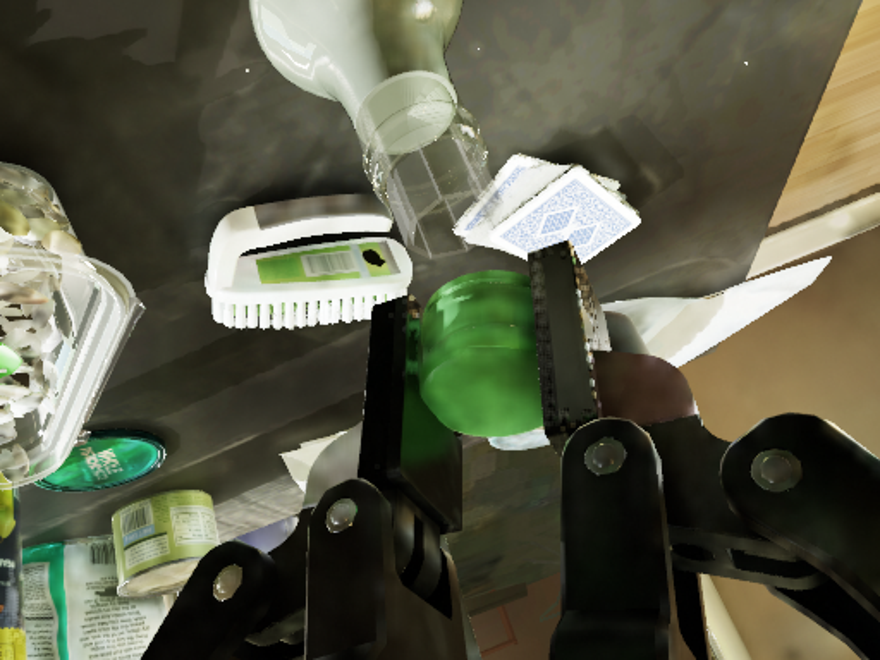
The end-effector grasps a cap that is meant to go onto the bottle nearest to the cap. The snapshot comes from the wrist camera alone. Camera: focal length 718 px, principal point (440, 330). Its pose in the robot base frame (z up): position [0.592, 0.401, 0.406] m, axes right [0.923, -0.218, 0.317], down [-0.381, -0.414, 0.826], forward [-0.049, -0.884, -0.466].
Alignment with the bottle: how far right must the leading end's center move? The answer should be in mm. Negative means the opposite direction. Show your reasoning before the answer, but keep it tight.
Leading end at (492, 319), bottle at (455, 225)
Gap along the axis ≈ 20.5 mm
Pushed straight on, it lands at (454, 233)
Its miss has a component of 2.9 px left
Scale that way ≈ 5.21 px/mm
Offset = 2.9 / 5.21 = 0.6 mm
Final answer: 0.6
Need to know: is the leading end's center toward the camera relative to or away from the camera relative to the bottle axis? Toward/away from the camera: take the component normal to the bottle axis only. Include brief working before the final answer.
Leading end at (492, 319), bottle at (455, 225)
Gap along the axis ≈ 20.5 mm
Pushed straight on, it lands at (454, 233)
Its miss has a component of 6.7 px away from the camera
Scale that way ≈ 2.98 px/mm
Offset = 6.7 / 2.98 = 2.2 mm
Final answer: away
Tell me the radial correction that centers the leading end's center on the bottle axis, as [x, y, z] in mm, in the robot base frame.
[0.5, 2.3, 0.0]
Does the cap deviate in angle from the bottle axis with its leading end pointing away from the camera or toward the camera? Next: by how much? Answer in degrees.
away, 17 deg
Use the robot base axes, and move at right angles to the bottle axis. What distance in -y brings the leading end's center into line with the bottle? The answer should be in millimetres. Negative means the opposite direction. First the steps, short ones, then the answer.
Move right ≈ 0.6 mm, along [1.00, 0.03, 0.00]
Move away from the camera ≈ -2.2 mm, along [0.03, -1.00, 0.00]
y: 0.6 × 0.03 + -2.2 × -1.0 = 2.2 mm
Final answer: -2.2
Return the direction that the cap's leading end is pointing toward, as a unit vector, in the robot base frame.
[0.26, -0.28, -0.92]
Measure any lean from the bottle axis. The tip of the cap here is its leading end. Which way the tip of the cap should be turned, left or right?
It should be turned to the left.
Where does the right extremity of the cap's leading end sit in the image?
(560, 304)
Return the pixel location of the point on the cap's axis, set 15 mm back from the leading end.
(495, 385)
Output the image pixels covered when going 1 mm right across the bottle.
5.2
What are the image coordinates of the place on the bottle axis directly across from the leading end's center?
(492, 313)
